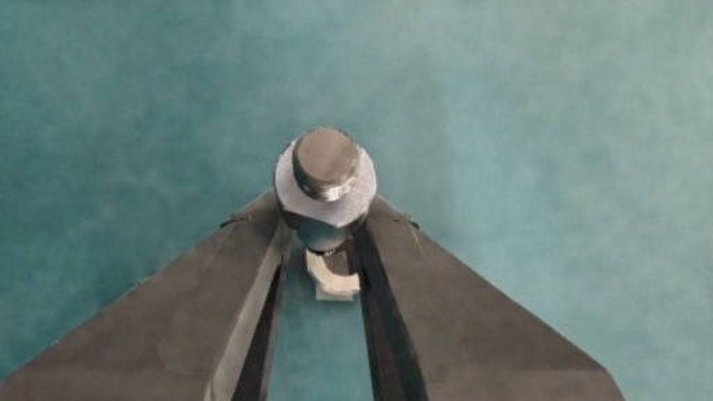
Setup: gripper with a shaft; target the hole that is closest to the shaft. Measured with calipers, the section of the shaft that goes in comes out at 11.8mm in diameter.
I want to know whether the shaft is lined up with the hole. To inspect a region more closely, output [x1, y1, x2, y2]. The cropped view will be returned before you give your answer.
[250, 170, 390, 310]
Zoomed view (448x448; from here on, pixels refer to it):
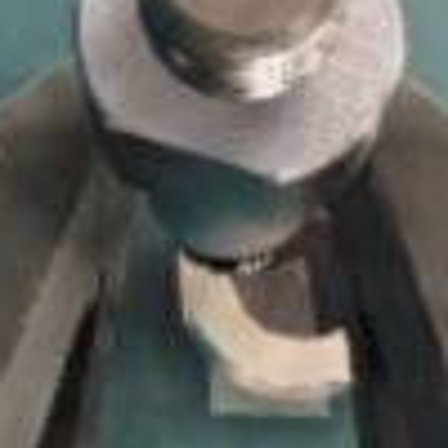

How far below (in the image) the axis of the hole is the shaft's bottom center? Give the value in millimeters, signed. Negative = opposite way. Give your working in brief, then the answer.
Bottom at (229, 220), hole at (304, 263)
Gap along the axis ≈ 8.0 mm
Pushed straight in, it lands at (228, 239)
Its miss has a component of 22.4 px up in the image
Scale that way ≈ 9.62 px/mm
Offset = 22.4 / 9.62 = 2.3 mm
So: -2.3

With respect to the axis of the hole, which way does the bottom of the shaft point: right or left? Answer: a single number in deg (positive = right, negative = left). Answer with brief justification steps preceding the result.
Bottom at (229, 220)
50 mm back along its center line: (239, 56)
If it were straight, that would be at (244, 26)
The difference has a component of 4.2 px left
At about 15.83 px/mm, that's 4.2 / 15.83 = 0.3 mm
Its upper end leans asin(0.3 / 50) = 0° that way
So: 0

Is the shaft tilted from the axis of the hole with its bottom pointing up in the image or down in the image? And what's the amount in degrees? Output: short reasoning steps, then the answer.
Bottom at (229, 220)
50 mm back along its center line: (239, 56)
If it were straight, that would be at (244, 26)
The difference has a component of 29.3 px down in the image
At about 14.57 px/mm, that's 29.3 / 14.57 = 2.0 mm
Its upper end leans asin(2.0 / 50) = 2° that way, so its bottom points up in the image
So: 2° up

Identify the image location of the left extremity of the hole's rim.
(227, 262)

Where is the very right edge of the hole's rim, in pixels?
(380, 265)

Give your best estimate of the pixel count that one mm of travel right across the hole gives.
9.9

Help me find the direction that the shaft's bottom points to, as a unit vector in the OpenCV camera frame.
[-0.08, 0.29, 0.95]
